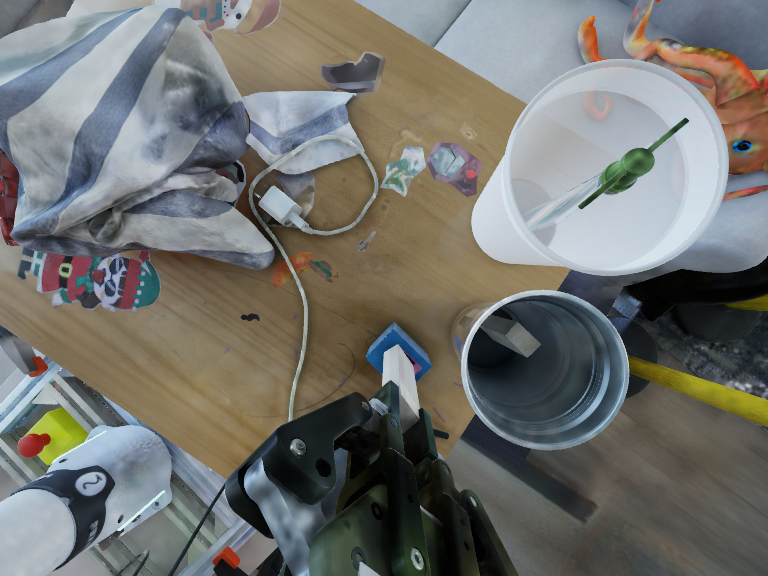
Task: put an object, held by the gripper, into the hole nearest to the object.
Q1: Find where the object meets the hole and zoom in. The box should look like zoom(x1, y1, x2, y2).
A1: zoom(350, 310, 470, 430)
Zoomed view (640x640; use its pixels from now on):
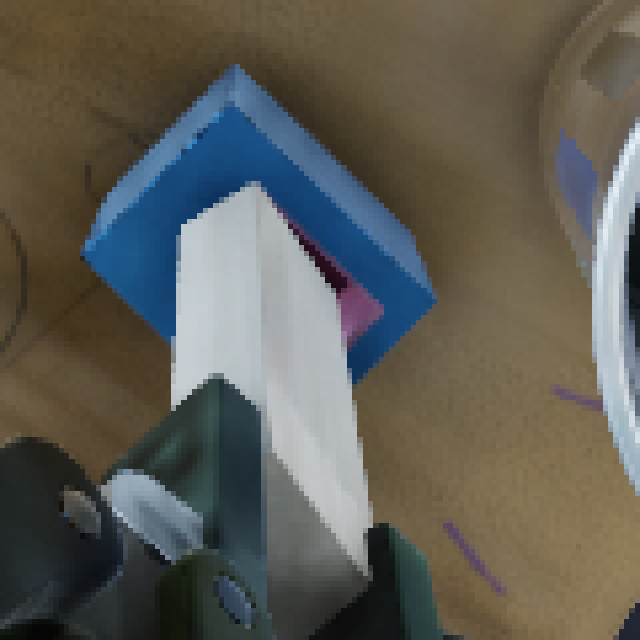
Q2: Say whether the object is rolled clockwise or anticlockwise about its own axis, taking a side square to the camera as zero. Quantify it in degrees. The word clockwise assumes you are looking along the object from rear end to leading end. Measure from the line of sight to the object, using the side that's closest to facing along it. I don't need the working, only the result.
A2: 30° anticlockwise
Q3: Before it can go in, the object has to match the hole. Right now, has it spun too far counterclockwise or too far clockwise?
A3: clockwise
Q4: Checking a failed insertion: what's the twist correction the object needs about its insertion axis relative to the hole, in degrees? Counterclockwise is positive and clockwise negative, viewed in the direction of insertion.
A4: 13°
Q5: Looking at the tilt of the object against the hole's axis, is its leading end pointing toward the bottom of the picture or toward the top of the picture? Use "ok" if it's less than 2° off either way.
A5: up
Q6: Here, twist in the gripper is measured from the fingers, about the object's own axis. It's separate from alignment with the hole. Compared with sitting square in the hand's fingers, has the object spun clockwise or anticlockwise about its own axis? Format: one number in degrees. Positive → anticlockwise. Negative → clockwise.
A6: -12
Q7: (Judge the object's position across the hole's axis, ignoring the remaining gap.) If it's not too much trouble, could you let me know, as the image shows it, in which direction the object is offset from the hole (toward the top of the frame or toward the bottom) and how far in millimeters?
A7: Toward the top of the frame, 5.2 mm
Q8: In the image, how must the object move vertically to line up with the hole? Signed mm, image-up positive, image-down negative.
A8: -5.2 mm
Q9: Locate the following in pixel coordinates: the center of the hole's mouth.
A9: (285, 287)
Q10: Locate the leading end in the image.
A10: (259, 261)
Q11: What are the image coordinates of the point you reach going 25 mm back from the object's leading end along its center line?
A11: (263, 339)
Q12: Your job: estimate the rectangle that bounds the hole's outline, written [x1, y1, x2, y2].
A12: [193, 197, 376, 378]
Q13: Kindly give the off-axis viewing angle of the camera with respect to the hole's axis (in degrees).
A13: 15
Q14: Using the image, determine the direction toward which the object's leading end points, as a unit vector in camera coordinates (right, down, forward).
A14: [0.02, -0.22, 0.98]
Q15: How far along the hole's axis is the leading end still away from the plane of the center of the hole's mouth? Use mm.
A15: Unclear from this far: about 0 to 26 mm. A closer look would settle it.
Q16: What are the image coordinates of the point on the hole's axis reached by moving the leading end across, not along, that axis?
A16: (285, 294)
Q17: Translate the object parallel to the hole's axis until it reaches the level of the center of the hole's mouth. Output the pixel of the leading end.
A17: (259, 255)
